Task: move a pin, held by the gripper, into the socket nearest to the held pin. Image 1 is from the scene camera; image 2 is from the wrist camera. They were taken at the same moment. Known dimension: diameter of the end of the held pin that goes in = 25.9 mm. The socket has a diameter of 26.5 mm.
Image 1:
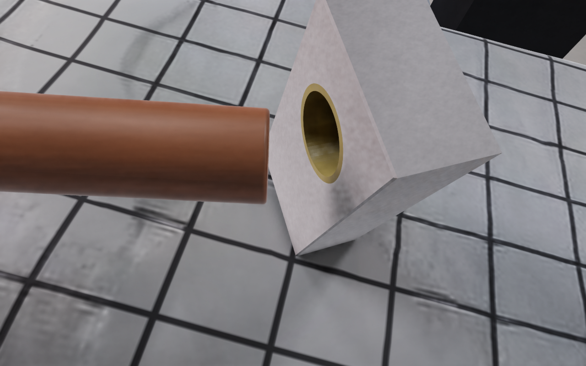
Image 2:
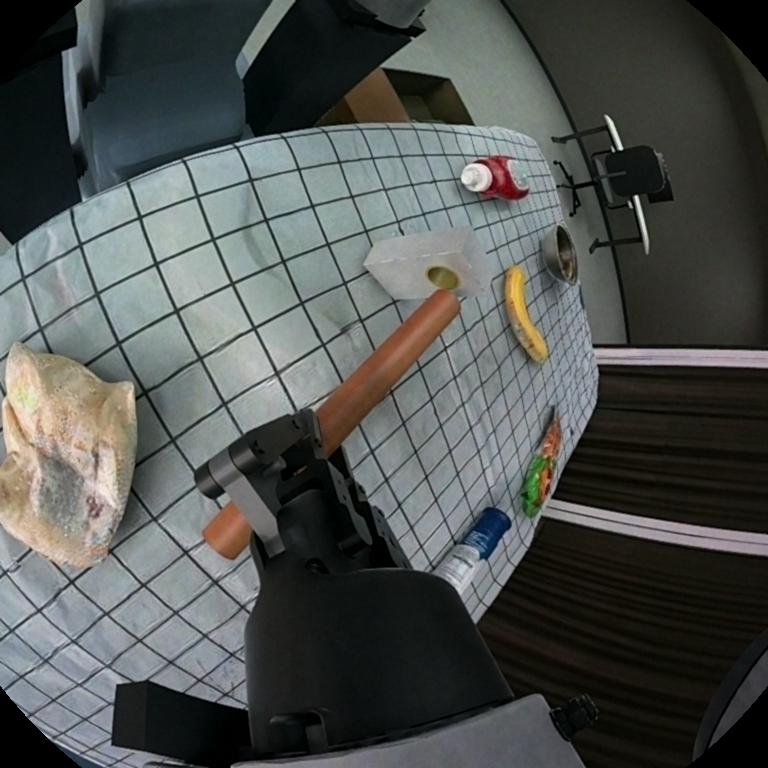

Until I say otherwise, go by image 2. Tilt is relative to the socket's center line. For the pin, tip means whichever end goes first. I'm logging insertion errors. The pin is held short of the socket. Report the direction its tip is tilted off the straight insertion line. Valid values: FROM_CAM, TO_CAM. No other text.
FROM_CAM
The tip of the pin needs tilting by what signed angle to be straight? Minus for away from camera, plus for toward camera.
+10°
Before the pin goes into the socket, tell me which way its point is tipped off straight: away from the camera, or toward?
Away
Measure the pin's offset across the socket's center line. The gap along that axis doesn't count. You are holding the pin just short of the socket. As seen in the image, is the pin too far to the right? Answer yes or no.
Yes
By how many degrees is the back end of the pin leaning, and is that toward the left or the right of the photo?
18°, toward the left.
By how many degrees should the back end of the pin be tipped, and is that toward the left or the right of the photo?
18°, toward the right.
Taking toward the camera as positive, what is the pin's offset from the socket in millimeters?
-0.7 mm
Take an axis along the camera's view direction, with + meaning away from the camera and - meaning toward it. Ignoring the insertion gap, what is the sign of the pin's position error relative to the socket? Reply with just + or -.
+
